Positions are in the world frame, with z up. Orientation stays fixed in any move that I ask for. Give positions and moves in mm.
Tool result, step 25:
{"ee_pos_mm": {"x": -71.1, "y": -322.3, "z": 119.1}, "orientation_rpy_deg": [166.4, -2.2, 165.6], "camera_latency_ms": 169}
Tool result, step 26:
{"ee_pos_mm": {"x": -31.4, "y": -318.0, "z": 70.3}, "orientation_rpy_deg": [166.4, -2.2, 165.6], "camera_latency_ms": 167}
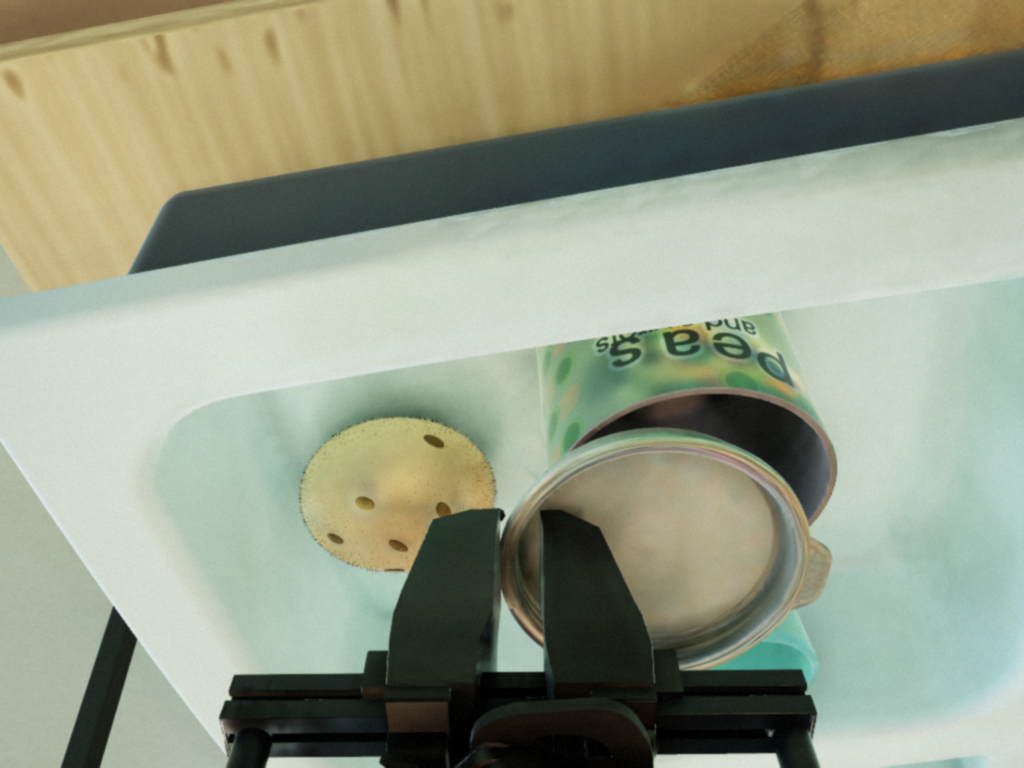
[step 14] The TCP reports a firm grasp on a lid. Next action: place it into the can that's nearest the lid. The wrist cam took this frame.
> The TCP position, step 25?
{"x": -71.1, "y": -322.3, "z": 119.1}
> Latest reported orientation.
[166.4, -2.2, 165.6]
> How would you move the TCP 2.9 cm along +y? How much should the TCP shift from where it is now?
{"x": 0.0, "y": 29.0, "z": 0.0}
